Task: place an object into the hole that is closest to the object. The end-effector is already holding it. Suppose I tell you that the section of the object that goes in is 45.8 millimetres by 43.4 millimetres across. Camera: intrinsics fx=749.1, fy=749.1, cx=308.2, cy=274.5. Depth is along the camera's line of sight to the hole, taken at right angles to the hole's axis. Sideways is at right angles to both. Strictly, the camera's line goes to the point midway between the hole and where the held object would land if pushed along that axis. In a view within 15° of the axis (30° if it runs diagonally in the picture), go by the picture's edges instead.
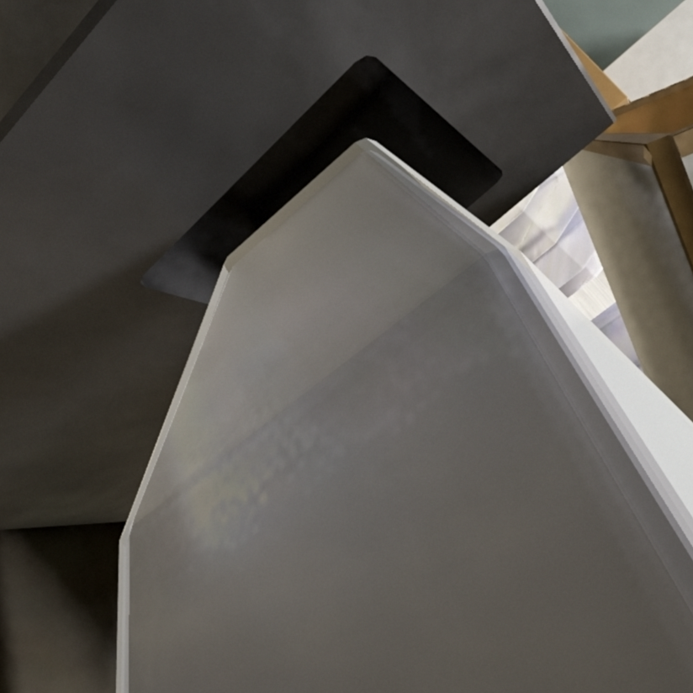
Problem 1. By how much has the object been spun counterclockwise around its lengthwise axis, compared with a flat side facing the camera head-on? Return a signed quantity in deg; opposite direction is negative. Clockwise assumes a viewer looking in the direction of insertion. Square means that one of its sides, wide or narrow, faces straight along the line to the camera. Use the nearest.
25

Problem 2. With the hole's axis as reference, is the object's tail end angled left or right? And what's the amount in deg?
left, 8°

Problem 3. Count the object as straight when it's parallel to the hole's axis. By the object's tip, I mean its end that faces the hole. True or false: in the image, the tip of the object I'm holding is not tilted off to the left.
True

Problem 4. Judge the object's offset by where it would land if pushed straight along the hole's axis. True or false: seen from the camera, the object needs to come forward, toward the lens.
True

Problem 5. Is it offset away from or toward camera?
Away

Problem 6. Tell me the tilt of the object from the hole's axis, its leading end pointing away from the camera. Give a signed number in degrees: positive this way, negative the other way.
21

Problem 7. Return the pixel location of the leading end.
[358, 257]

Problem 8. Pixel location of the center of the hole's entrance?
[338, 224]

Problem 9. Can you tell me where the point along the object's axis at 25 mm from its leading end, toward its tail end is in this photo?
[402, 378]

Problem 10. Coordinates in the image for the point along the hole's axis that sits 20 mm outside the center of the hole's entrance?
[404, 325]

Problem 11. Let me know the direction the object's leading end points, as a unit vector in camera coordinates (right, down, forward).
[-0.17, -0.62, 0.76]

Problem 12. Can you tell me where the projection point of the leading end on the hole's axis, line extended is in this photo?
[357, 253]

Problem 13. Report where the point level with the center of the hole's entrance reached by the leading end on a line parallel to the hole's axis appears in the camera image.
[339, 227]
